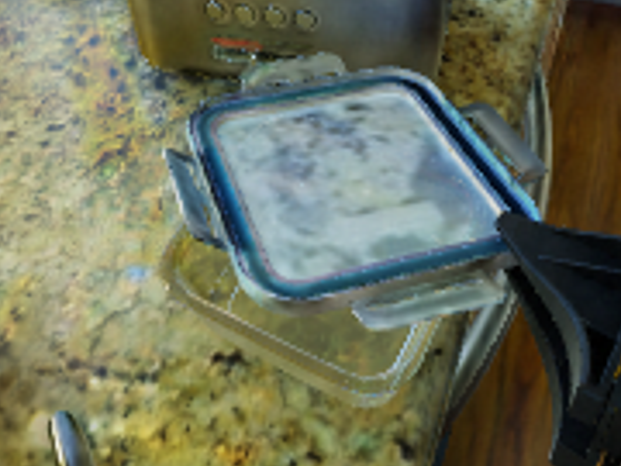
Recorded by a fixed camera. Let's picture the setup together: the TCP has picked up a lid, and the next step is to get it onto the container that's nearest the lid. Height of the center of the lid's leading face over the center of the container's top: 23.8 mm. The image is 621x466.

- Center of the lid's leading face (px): (349, 178)
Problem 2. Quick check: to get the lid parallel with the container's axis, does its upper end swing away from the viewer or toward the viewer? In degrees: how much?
Toward, 8°
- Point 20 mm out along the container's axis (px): (321, 209)
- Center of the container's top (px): (323, 229)
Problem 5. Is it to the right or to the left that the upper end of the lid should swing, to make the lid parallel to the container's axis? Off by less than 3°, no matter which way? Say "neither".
Left
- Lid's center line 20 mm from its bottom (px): (352, 153)
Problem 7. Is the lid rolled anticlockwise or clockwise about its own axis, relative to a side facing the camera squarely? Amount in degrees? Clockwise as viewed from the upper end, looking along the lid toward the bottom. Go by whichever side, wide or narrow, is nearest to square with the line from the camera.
Anticlockwise, 27°
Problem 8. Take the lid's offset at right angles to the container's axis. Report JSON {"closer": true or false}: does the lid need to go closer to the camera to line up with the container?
{"closer": true}
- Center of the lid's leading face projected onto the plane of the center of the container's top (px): (350, 203)
